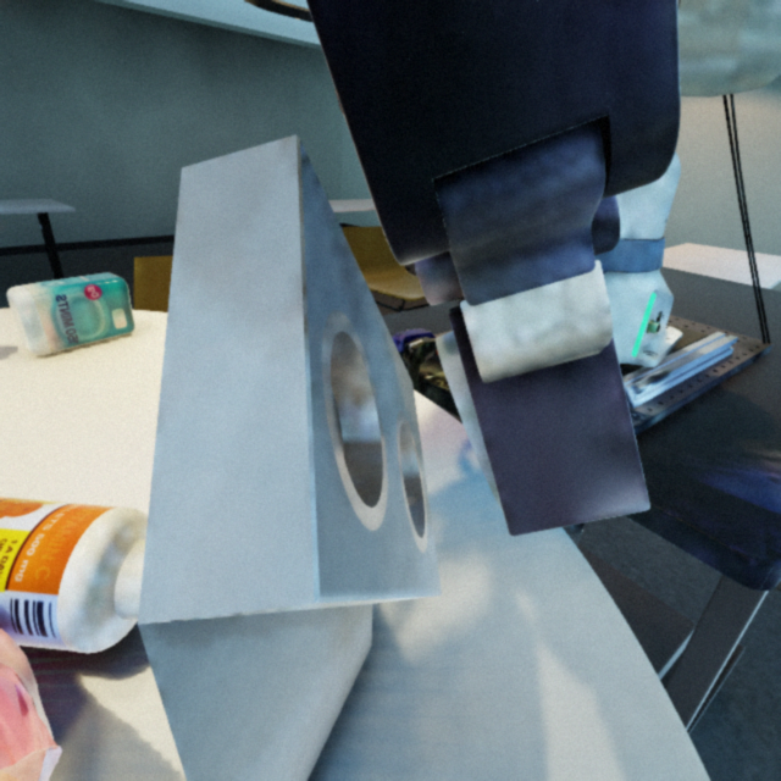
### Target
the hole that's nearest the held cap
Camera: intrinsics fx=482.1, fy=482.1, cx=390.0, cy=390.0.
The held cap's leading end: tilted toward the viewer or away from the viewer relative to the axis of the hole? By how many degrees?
Away, 3°
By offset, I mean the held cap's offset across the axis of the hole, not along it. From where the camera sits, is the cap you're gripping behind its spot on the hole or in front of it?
In front
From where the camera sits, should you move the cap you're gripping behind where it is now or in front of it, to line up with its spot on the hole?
Behind
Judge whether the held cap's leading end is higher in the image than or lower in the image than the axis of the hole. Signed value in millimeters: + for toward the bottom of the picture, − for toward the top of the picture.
5.5
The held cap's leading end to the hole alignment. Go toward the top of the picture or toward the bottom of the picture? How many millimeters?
Up, 5.5 mm
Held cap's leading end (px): (470, 424)
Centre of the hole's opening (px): (360, 418)
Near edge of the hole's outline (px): (335, 419)
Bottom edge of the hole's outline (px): (375, 505)
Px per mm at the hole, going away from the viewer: 1.0
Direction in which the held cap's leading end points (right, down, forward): [-0.91, 0.37, 0.19]
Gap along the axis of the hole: 24.8 mm
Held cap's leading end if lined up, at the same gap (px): (466, 398)
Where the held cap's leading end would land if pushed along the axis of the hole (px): (354, 444)
